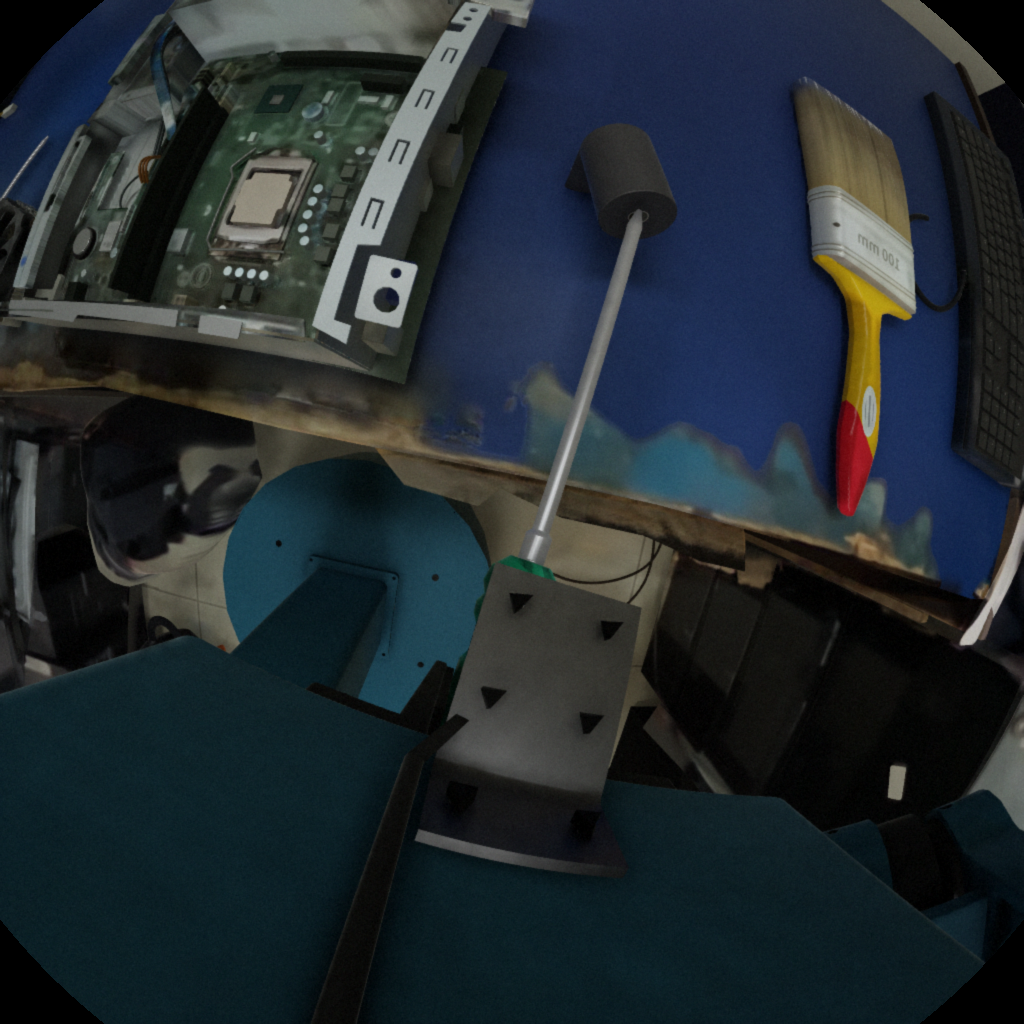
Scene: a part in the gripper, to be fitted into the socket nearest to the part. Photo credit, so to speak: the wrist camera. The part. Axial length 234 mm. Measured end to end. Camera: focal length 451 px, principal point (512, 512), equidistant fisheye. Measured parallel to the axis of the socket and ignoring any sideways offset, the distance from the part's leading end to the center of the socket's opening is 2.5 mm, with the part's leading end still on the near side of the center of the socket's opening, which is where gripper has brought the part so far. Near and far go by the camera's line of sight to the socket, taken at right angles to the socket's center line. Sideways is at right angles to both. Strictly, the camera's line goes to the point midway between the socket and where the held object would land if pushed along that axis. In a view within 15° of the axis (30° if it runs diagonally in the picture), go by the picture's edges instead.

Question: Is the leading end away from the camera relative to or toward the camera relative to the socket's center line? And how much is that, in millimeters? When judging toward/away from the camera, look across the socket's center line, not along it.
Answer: 8 mm toward
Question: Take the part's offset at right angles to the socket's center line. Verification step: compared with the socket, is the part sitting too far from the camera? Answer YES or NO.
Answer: NO
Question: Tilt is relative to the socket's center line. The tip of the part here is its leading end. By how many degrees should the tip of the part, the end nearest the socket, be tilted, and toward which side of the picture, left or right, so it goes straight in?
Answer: 22° to the left
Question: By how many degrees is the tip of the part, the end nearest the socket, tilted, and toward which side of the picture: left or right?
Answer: 22° to the right
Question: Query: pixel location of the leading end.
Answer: (639, 210)
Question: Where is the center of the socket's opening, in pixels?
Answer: (638, 216)
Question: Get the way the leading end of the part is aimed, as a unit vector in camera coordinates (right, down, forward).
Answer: [0.32, -0.94, 0.06]
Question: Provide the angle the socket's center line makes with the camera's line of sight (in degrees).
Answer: 52
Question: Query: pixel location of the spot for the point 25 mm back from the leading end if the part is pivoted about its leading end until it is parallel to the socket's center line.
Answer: (652, 255)
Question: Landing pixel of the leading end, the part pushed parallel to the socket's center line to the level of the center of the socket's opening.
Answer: (638, 206)
